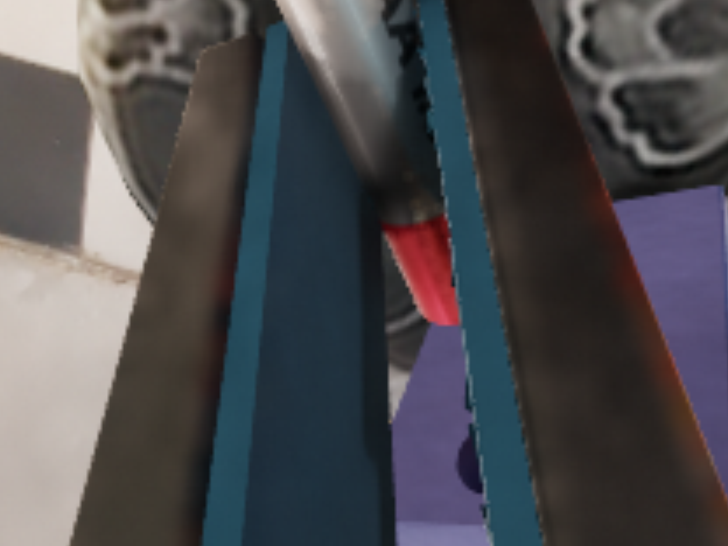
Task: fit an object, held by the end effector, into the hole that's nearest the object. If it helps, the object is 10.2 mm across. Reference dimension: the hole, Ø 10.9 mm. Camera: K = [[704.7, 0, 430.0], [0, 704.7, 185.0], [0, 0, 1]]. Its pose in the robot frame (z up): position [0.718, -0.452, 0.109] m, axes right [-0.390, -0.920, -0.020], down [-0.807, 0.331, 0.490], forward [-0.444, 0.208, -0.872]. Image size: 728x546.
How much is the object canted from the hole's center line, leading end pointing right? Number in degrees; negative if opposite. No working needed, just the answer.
-3.1
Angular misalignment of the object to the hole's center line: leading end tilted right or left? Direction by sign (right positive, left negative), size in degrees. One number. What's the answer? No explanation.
-3.1
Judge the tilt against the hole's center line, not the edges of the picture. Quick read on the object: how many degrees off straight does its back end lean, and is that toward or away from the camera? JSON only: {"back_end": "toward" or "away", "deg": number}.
{"back_end": "toward", "deg": 2.4}
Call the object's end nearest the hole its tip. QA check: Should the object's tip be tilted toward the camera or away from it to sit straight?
The tip should be tilted 2.4° toward the camera.
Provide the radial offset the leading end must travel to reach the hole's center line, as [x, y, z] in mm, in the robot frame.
[0.0, 4.8, 1.1]
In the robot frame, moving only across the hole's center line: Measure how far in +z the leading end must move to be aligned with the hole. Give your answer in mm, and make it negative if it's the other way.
1.1
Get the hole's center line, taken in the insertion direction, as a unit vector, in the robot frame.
[-1.00, 0.00, 0.00]
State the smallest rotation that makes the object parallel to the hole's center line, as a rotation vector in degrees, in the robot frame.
[0, 1, 4]
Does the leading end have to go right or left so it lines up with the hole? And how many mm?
Left, 4.9 mm
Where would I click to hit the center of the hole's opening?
(499, 453)
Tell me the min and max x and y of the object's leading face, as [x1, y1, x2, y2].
[422, 267, 515, 335]
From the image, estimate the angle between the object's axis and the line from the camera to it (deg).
51.8°
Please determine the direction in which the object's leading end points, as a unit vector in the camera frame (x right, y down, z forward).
[0.33, 0.81, 0.48]
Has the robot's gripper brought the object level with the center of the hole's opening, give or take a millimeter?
No
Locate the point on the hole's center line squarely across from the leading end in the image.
(426, 320)
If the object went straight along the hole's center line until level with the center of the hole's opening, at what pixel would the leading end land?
(536, 435)
